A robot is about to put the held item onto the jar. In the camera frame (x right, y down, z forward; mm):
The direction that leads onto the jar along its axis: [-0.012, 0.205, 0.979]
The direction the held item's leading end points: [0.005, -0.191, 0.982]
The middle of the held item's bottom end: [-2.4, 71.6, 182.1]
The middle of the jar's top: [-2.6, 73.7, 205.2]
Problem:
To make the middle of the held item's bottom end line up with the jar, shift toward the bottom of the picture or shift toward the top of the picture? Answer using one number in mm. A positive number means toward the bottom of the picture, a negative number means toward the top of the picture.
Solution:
-2.7
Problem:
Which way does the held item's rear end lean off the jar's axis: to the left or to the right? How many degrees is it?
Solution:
left, 1°
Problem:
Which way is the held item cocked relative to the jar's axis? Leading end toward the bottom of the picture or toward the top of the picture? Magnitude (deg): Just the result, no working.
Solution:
up, 23°
